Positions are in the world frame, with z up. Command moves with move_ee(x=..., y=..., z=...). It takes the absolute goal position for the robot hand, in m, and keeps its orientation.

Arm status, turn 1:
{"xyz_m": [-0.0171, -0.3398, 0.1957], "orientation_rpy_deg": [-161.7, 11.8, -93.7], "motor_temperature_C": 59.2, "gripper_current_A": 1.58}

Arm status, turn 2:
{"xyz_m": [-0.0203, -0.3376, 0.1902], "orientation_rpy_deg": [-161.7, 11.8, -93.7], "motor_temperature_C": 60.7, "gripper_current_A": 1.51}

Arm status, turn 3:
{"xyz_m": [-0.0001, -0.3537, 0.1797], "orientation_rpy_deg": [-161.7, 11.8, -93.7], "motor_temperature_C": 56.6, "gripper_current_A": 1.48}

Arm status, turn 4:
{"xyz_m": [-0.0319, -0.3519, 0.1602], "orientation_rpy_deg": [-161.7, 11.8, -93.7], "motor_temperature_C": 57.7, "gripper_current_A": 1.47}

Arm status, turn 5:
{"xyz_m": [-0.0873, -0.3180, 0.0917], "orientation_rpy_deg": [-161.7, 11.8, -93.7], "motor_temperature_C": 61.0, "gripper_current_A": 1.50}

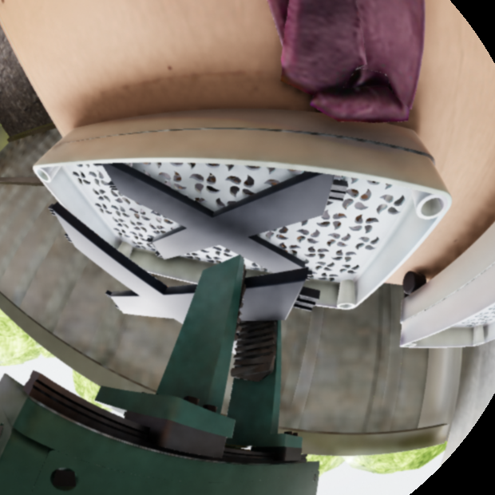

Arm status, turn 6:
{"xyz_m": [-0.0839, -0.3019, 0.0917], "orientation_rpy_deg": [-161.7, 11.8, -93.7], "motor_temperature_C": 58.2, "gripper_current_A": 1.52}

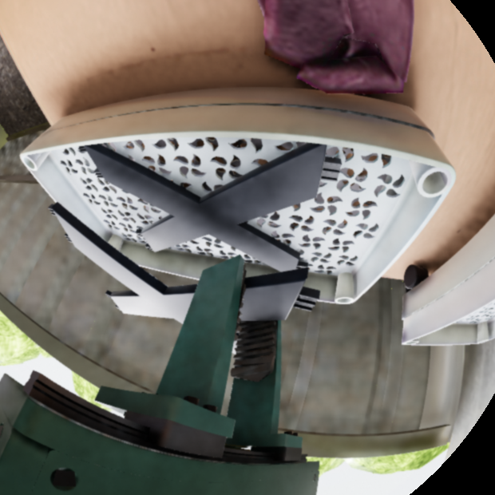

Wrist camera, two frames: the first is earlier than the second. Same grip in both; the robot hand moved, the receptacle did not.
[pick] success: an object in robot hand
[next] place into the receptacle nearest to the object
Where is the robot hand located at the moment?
[-0.0839, -0.3019, 0.0917]
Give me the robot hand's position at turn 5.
[-0.0873, -0.3180, 0.0917]
